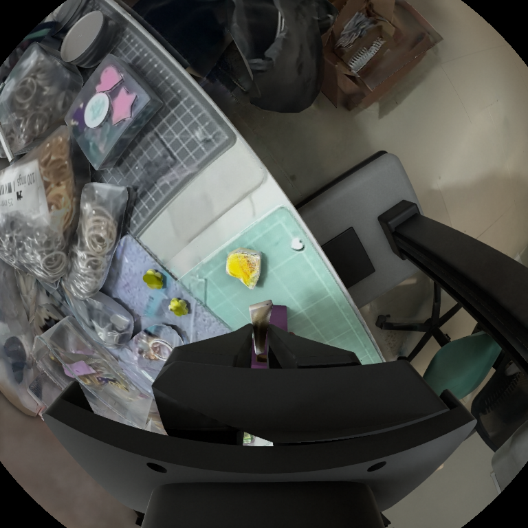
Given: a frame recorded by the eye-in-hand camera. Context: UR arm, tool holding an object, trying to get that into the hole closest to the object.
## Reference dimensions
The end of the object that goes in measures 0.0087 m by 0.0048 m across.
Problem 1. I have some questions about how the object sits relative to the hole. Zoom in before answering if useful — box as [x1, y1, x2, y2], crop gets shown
[220, 290, 320, 390]
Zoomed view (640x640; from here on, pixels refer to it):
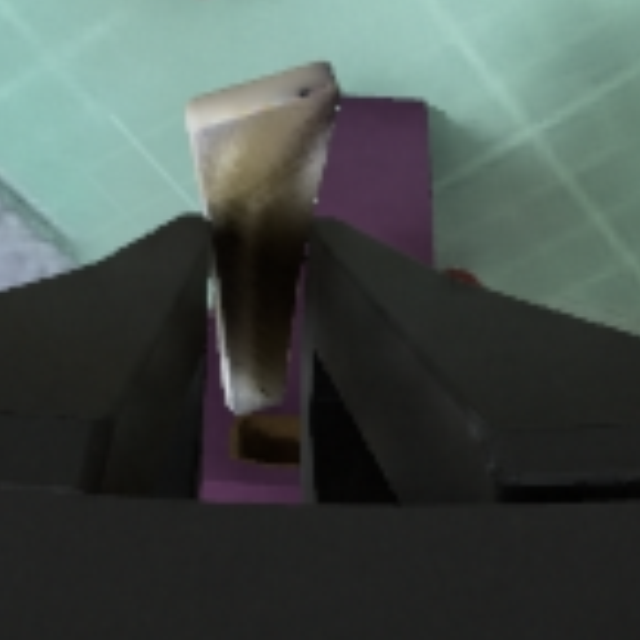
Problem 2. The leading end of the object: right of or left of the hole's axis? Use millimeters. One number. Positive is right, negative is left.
-3.8
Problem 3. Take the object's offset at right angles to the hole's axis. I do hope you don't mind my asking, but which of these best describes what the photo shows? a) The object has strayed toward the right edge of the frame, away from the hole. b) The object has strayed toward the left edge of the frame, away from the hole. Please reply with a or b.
b
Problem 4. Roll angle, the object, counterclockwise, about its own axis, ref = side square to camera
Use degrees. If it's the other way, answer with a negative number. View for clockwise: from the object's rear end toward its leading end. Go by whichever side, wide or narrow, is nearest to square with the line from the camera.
14.9
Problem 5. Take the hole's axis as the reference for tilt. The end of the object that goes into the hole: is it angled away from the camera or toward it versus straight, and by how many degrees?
Away from the camera, 7.1°
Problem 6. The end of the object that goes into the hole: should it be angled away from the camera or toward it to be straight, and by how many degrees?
Toward the camera, 7.1°
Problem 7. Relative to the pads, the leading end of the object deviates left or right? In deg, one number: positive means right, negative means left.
1.1
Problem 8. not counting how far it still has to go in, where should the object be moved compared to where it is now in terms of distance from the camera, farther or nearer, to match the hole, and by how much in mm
nearer, 1.7 mm
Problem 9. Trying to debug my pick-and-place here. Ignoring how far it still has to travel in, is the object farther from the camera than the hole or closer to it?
Farther
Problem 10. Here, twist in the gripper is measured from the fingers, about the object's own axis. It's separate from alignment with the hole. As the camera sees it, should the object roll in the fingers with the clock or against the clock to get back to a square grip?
with the clock
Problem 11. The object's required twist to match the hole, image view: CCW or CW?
CW
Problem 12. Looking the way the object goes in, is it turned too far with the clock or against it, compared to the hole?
Against it
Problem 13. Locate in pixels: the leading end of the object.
[253, 396]
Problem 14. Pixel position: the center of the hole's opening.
[287, 440]
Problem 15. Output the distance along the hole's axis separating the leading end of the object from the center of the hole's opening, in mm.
4.7 mm
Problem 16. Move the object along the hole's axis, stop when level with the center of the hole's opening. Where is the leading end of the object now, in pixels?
[251, 427]
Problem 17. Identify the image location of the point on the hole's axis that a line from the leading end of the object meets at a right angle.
[289, 410]
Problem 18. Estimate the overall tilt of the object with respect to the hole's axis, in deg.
7.1°
